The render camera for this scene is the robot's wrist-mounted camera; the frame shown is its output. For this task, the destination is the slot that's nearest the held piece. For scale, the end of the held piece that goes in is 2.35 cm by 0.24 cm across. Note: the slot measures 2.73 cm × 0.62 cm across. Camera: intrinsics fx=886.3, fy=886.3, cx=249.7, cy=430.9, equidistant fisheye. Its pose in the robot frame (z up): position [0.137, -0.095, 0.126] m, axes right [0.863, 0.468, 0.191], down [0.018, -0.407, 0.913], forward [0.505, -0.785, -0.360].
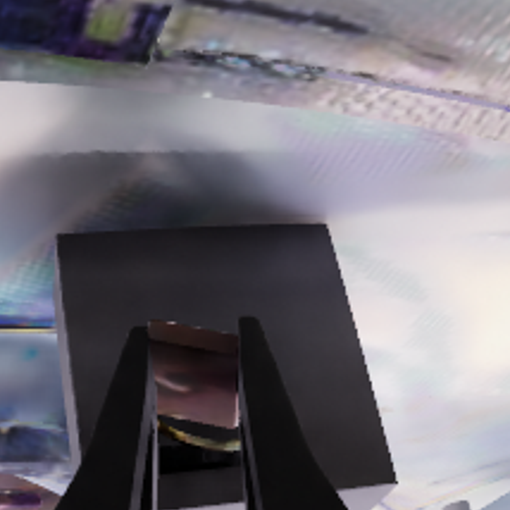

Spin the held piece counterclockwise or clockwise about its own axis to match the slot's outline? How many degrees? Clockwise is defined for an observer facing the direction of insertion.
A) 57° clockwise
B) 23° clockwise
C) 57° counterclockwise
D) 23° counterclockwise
D
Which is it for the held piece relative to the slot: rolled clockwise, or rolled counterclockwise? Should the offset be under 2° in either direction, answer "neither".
Clockwise
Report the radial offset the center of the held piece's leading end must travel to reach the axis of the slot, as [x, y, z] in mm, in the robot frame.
[-4.5, -1.3, 2.1]
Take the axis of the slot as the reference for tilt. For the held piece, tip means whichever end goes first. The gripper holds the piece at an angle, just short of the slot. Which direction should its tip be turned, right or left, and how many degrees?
Left, 10 degrees
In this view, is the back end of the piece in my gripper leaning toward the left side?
Yes
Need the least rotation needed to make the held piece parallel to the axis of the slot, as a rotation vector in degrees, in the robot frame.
[1, 0, -11]
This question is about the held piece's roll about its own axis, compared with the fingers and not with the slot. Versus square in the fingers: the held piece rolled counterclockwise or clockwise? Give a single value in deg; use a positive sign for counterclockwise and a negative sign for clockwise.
-14
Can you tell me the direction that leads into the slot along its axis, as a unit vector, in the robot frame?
[0.28, -0.96, 0.00]
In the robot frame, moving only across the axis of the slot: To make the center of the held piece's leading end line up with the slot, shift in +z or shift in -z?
+z
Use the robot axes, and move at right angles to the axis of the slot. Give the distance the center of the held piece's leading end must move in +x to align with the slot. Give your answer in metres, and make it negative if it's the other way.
-0.0045
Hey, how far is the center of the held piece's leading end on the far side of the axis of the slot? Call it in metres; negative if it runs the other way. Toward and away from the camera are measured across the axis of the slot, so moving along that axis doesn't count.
+0.0041
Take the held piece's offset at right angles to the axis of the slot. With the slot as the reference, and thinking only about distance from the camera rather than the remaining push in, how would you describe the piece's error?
Further from the camera than the target
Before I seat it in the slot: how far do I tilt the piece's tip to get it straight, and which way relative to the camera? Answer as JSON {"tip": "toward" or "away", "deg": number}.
{"tip": "toward", "deg": 4}
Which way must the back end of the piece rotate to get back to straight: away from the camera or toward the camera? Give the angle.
Away from the camera, 4°
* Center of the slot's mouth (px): [181, 458]
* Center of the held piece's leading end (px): [202, 445]
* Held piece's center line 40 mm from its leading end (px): [194, 356]
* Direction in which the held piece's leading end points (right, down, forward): [-0.02, 0.39, 0.92]
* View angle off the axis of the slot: 23°
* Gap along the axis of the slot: 0.0007 m
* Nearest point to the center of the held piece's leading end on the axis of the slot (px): [182, 457]
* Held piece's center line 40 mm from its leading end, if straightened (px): [239, 356]
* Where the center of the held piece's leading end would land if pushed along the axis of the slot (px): [201, 446]
